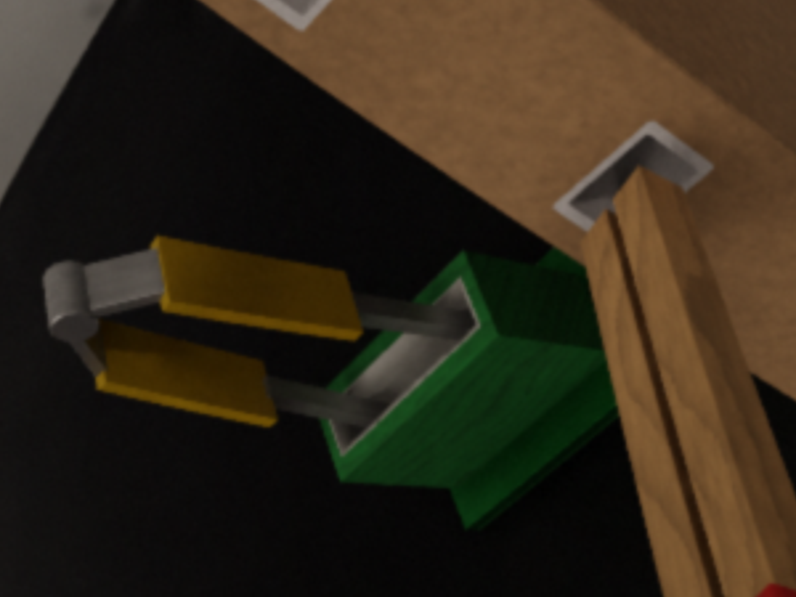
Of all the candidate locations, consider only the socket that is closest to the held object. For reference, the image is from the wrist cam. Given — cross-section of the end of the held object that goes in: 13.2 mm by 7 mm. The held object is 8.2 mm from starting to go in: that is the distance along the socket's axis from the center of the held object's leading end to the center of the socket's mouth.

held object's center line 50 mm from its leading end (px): (715, 497)
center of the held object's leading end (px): (631, 215)
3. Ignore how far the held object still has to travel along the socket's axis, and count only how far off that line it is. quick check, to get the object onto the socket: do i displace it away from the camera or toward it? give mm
away from the camera, 2 mm
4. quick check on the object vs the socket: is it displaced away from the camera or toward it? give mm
toward the camera, 2 mm
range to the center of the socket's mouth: 17.4 cm
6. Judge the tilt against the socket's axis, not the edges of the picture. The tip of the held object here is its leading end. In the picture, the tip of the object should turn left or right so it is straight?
right
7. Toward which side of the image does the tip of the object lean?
Left
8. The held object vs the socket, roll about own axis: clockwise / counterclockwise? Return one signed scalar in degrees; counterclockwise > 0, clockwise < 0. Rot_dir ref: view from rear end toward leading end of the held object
7.3
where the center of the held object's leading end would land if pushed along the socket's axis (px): (628, 174)
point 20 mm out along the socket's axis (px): (639, 292)
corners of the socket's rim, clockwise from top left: (567, 203), (647, 133), (699, 170), (618, 238)
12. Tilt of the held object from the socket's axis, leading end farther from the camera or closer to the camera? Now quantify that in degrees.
farther, 6.6 degrees
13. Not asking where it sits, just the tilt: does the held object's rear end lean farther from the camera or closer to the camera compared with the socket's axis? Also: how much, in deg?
closer, 6.6 degrees
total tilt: 9.7 degrees
